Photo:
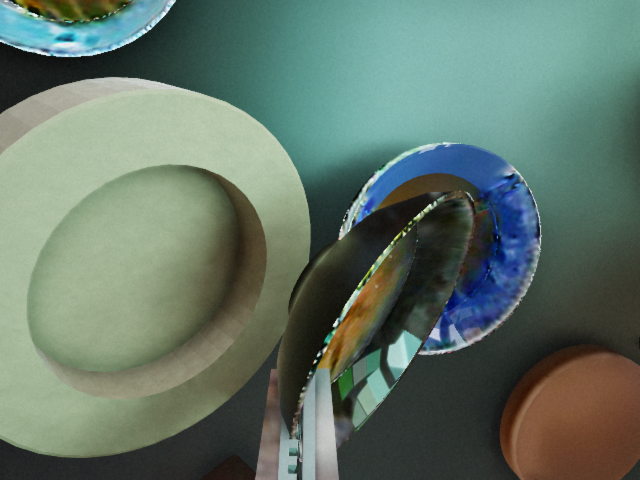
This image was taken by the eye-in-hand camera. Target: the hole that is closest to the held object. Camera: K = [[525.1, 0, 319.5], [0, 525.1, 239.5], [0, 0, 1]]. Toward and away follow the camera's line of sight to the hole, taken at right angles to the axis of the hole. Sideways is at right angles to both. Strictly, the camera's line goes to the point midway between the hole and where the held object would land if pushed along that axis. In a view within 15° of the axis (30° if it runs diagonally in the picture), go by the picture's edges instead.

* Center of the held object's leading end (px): [320, 282]
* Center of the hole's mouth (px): [165, 287]
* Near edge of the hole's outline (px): [57, 224]
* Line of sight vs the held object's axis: 65.9°
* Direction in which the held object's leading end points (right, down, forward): [-0.76, -0.46, 0.45]
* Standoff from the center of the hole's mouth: 25.1 mm
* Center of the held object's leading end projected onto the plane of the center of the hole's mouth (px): [271, 253]

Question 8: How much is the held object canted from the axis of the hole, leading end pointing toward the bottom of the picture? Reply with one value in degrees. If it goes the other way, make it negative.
-1.0

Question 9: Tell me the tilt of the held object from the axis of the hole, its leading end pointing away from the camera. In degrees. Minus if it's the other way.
-16.7

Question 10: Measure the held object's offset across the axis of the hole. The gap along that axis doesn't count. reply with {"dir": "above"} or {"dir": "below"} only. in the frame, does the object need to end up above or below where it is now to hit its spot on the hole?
{"dir": "below"}

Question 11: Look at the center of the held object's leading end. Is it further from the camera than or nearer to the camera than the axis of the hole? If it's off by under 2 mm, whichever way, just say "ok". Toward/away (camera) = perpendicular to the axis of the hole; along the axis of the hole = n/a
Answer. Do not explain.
Further

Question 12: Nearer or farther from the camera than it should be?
farther
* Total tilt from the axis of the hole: 16.7°
